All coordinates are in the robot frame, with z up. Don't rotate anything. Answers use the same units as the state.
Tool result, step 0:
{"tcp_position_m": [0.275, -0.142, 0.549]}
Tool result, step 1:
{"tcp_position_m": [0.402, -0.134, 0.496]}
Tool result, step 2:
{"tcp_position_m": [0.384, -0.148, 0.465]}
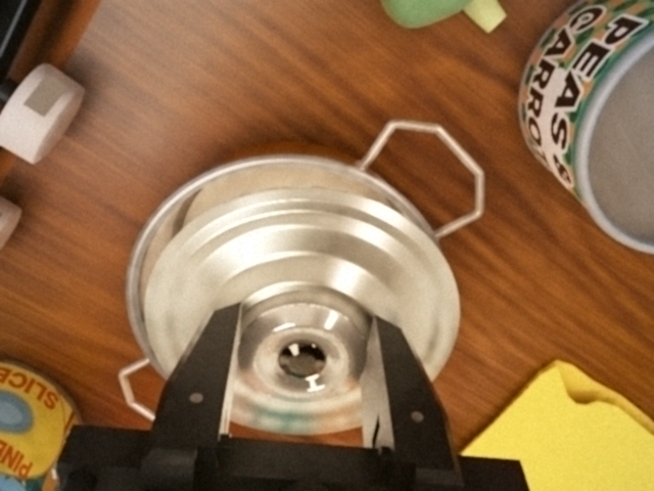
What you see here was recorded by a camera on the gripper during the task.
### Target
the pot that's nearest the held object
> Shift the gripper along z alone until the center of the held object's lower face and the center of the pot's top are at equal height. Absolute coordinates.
[0.384, -0.148, 0.457]
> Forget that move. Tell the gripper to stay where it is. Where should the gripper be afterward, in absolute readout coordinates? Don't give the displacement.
[0.384, -0.148, 0.465]
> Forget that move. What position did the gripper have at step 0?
[0.275, -0.142, 0.549]
